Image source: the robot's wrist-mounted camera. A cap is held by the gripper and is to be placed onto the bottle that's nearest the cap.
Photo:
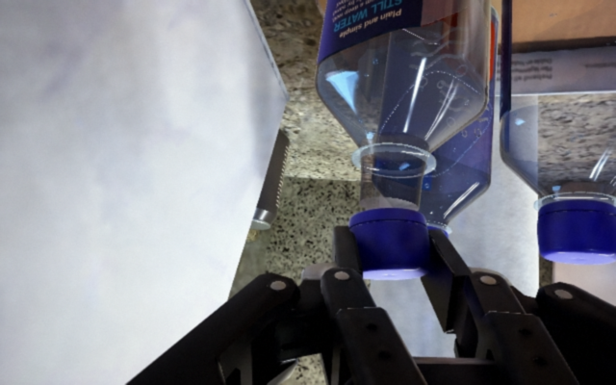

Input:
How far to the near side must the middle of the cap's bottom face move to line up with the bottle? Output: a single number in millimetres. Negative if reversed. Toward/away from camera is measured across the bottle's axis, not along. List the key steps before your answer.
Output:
Leading end at [386, 218], bottle at [388, 206]
Gap along the axis ≈ 4.4 mm
Pushed straight on, it lands at [387, 207]
Its miss has a component of 1.1 px to the far side
Scale that way ≈ 0.72 px/mm
Offset = 1.1 / 0.72 = 1.5 mm
Answer: 1.5
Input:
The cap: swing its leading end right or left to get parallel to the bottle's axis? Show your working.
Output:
Leading end at [386, 218]
20 mm back along its center line: [389, 270]
If it were straight, that would be at [381, 270]
The difference has a component of 7.6 px right
At about 2.73 px/mm, that's 7.6 / 2.73 = 2.8 mm
Its back end leans asin(2.8 / 20) = 8° that way, so its leading end points left
Answer: Right
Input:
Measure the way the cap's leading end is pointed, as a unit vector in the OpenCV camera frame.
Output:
[0.01, -0.94, 0.33]
